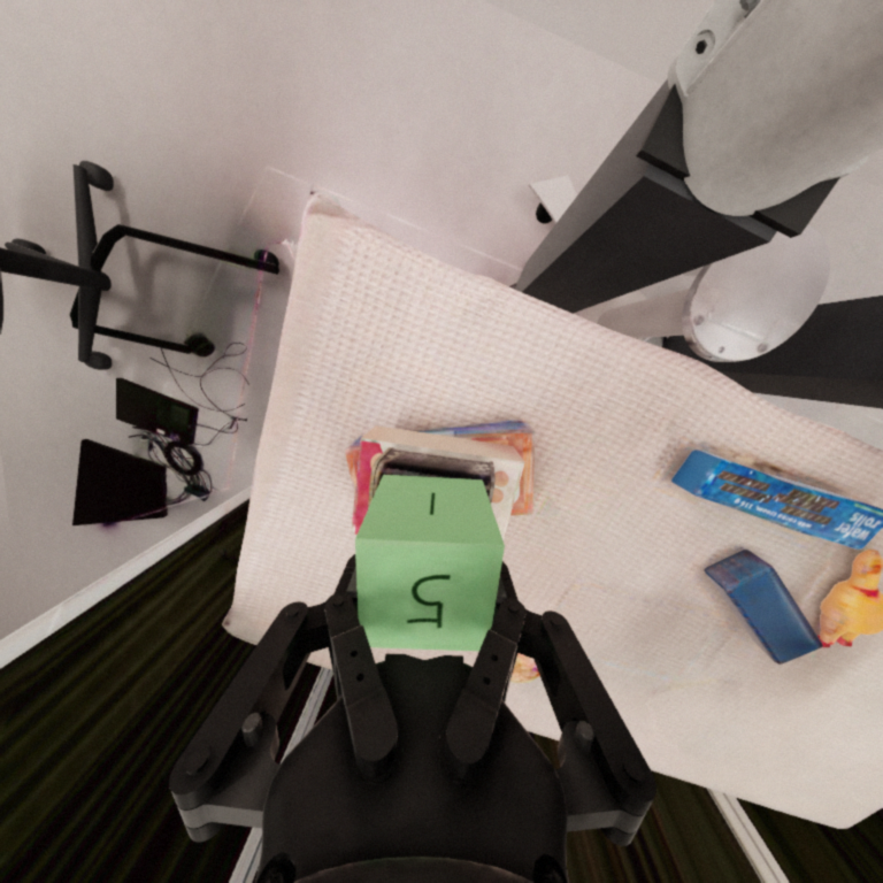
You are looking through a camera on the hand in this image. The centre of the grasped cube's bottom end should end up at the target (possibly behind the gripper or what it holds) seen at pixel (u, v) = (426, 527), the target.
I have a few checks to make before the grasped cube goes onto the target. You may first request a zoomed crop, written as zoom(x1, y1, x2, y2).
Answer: zoom(280, 350, 550, 620)
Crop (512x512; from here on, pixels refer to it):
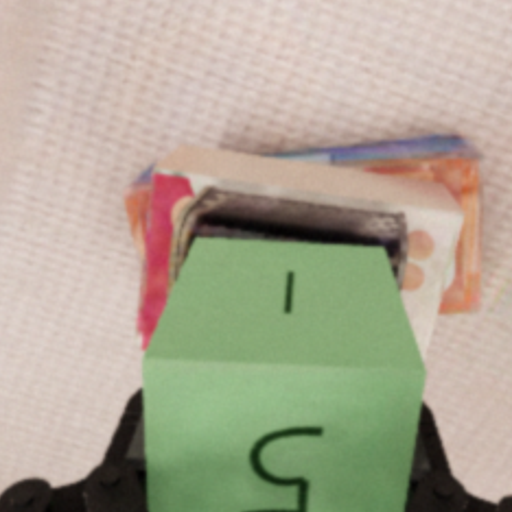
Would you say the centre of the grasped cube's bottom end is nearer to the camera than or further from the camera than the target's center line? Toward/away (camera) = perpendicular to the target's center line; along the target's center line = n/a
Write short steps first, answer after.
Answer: Leading end at [285, 322], target at [277, 336]
Gap along the axis ≈ 3.0 mm
Pushed straight on, it lands at [286, 318]
Its miss has a component of 19.7 px nearer to the camera
Scale that way ≈ 2.21 px/mm
Offset = 19.7 / 2.21 = 8.9 mm
Answer: Nearer
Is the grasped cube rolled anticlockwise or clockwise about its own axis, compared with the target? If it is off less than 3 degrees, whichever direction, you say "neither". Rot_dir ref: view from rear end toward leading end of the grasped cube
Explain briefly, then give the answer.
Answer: Across its leading end, its midline runs from [195, 318] to [375, 327]
Matched to the target, that would run from [195, 313] to [374, 332]
So it's rolled about 4° anticlockwise
Answer: Anticlockwise
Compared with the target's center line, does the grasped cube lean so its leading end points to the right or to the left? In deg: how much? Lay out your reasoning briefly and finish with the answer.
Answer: Leading end at [285, 322]
50 mm back along its center line: [281, 420]
If it were straight, that would be at [272, 416]
The difference has a component of 9.7 px to the right
At about 3.39 px/mm, that's 9.7 / 3.39 = 2.9 mm
Its rear end leans asin(2.9 / 50) = 3° that way, so its leading end points to the left
Answer: 3 degrees left
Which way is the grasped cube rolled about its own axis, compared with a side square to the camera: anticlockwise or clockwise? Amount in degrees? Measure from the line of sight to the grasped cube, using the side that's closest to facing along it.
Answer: 1 degree clockwise
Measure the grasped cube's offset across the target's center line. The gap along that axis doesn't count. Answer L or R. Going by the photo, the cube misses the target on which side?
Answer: R
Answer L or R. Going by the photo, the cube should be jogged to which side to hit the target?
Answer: L
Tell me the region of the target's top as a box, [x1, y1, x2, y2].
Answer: [159, 231, 407, 431]
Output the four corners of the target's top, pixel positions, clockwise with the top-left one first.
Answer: [170, 231], [407, 264], [372, 431], [159, 402]
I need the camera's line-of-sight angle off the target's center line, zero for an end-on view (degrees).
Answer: 34
